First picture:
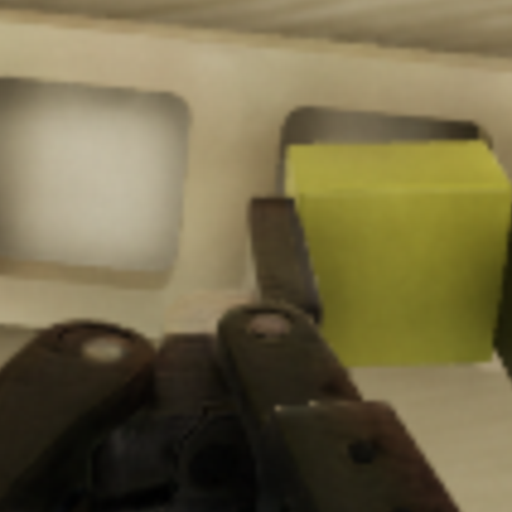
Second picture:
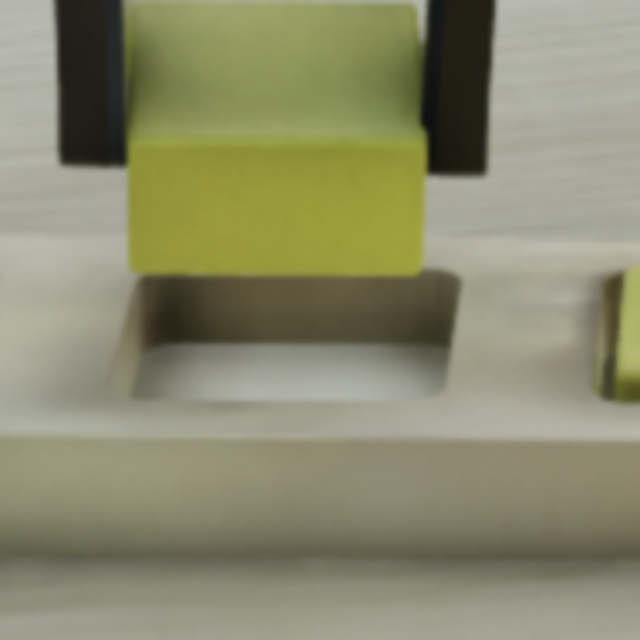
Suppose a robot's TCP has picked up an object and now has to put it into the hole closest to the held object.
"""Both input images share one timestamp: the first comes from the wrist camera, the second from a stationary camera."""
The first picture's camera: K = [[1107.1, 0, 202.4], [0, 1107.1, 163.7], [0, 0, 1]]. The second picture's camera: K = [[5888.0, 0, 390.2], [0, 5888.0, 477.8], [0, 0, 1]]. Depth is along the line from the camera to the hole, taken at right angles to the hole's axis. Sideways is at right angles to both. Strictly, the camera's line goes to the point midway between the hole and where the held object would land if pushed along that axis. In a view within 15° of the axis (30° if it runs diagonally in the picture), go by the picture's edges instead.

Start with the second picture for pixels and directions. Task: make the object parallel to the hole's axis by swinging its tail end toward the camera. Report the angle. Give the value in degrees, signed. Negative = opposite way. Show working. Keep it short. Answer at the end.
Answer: If it were straight, the object would be seen about 68° from end-on
It's seen about 59° from end-on
Its tail end leans 68 - 59 = 9° toward the camera, so its leading end points away from the camera
So: -9
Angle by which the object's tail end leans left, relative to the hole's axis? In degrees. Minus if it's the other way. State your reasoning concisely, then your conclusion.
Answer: Leading end at (273, 204)
10 mm back along its center line: (275, 122)
If it were straight, that would be at (270, 116)
The difference has a component of 4.2 px right
At about 9.51 px/mm, that's 4.2 / 9.51 = 0.4 mm
Its tail end leans asin(0.4 / 10) = 2° that way, so its leading end points left
So: -2
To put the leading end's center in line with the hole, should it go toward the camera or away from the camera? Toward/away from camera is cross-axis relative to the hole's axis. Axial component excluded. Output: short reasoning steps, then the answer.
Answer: The second picture: leading end at (273, 204), hole at (287, 331)
The first picture: leading end at (380, 228), hole at (374, 215)
Let g be the gap along the axis, d the offset away from the second picture's camera, and s the offset to the right in the second picture
s ≈ -1.0 mm
In the second picture it looks 13.5 mm out along the axis: 0.92 g + 0.39 d = 13.5
In the first picture it looks 2.2 mm out along the axis: 0.35 g - 0.86 d + 0.37 s = 2.2
Solving: g = 13.6 mm, d = 2.5 mm
So: Toward
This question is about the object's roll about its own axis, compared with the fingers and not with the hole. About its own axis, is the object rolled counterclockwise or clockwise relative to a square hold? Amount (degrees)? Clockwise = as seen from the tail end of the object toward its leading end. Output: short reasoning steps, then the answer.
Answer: Across its leading end, its midline runs from (128, 203) to (418, 205)
Square in the fingers, that would run from (128, 200) to (418, 208)
So it's rolled about 2° counterclockwise
So: Counterclockwise, 2 deg
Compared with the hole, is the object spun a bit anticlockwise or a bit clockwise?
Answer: anticlockwise
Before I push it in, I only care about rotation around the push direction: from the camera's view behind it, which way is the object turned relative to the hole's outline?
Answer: Counterclockwise
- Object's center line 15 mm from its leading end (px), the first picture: (398, 276)
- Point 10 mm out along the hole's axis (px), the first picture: (383, 235)
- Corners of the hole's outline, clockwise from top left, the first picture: (284, 103), (495, 124), (460, 321), (260, 302)
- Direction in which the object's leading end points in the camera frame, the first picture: [-0.03, -0.42, 0.91]
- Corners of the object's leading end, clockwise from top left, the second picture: (130, 130), (413, 133), (423, 280), (127, 278)
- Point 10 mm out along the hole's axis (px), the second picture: (284, 244)
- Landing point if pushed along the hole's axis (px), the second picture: (277, 322)
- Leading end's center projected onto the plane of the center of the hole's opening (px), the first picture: (369, 201)
